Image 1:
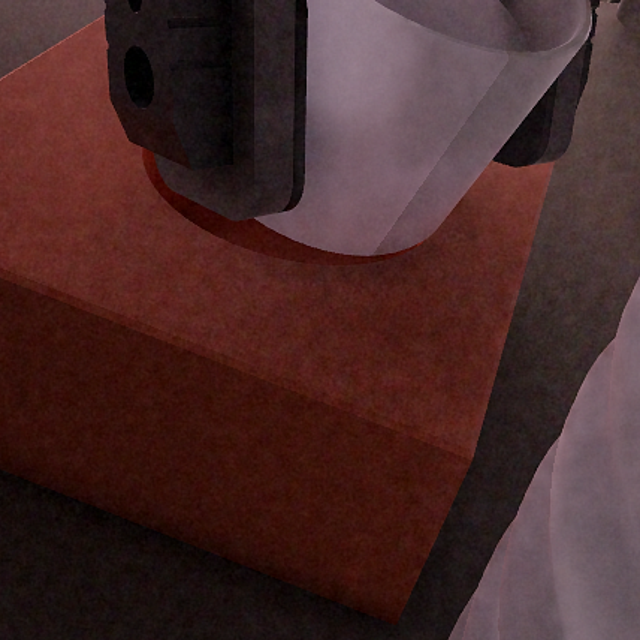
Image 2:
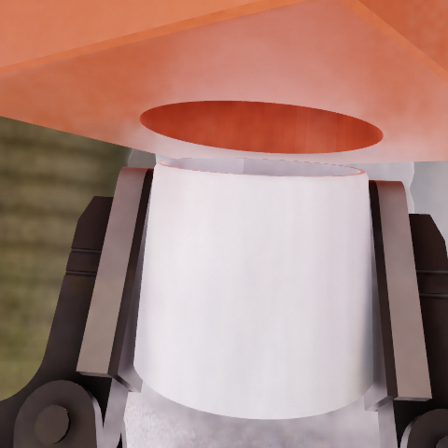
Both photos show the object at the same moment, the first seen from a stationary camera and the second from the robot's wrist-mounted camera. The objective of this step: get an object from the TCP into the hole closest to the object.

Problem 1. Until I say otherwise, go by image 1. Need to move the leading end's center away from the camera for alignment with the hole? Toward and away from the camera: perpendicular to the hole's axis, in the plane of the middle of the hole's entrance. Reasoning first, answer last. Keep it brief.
Image 1: leading end at (322, 151), hole at (297, 171)
Image 2: leading end at (260, 165), hole at (259, 132)
Let g be the gap along the axis, d the offset away from image 1's camera, and s the offset to the right in image 1
s ≈ 2.8 mm
In image 1 it looks 3.6 mm out along the axis: 0.86 g + 0.51 d - 0.01 s = 3.6
In image 2 it looks 6.2 mm out along the axis: 0.98 g - 0.15 d + 0.13 s = 6.2
Solving: g = 5.6 mm, d = -2.3 mm
=> yes
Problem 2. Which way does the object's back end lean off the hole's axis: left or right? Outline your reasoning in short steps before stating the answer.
Leading end at (322, 151)
20 mm back along its center line: (377, 37)
If it were straight, that would be at (354, 17)
The difference has a component of 26.7 px right
At about 7.86 px/mm, that's 26.7 / 7.86 = 3.4 mm
Its back end leans asin(3.4 / 20) = 10° that way, so its leading end points left
=> right
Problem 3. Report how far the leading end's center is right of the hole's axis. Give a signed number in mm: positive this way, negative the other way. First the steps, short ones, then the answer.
Leading end at (322, 151), hole at (297, 171)
Gap along the axis ≈ 5.6 mm
Pushed straight in, it lands at (314, 184)
Its miss has a component of 19.5 px right
Scale that way ≈ 6.9 px/mm
Offset = 19.5 / 6.9 = 2.8 mm
=> 2.8
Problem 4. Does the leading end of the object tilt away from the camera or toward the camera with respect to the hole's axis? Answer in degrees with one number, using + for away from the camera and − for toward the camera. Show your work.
If it were straight, the object would be seen about 61° from end-on
It's seen about 53° from end-on
Its back end leans 61 - 53 = 8° toward the camera, so its leading end points away from the camera
=> 8
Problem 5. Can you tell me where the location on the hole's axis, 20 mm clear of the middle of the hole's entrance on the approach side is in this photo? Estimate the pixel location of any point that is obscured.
(326, 44)
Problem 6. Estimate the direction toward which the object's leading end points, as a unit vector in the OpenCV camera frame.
[-0.41, 0.60, 0.69]
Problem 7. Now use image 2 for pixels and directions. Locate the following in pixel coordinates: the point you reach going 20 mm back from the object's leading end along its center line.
(256, 272)
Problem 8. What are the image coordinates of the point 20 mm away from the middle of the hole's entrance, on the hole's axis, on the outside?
(251, 243)
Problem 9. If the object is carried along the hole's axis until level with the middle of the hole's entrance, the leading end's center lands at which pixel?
(262, 136)
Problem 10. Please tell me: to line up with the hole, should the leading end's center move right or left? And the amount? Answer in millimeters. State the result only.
left, 0.6 mm
